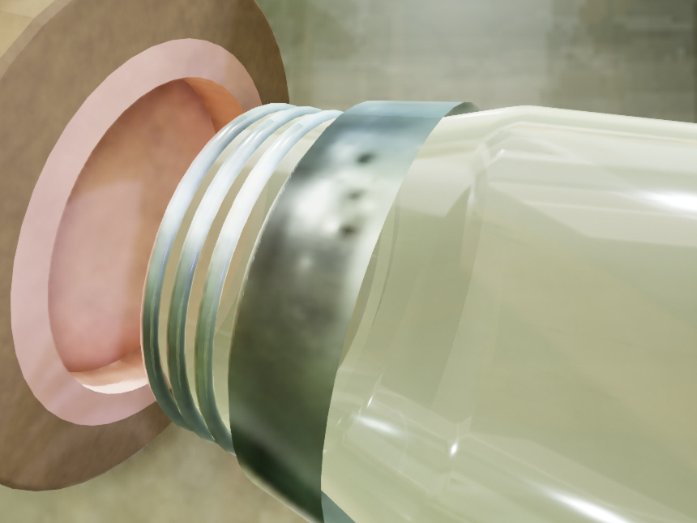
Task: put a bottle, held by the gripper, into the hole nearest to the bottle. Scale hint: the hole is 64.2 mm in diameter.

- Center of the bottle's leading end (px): (258, 271)
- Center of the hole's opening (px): (176, 242)
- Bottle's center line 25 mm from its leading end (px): (381, 310)
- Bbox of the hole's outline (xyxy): [47, 77, 256, 393]
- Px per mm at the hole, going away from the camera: 2.6
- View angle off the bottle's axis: 60°
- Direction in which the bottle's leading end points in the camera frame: [-0.85, -0.25, 0.47]
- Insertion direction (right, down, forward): [-0.88, -0.31, 0.35]
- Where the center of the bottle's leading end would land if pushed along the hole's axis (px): (177, 241)
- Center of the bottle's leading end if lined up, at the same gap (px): (257, 272)
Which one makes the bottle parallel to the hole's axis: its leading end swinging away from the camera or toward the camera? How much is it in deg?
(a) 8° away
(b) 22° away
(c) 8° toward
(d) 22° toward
c
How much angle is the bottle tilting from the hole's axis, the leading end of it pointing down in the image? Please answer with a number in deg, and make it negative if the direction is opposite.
2
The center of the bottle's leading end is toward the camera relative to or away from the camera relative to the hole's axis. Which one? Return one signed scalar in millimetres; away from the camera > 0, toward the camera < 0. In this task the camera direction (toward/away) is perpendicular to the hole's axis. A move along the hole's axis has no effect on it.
0.2
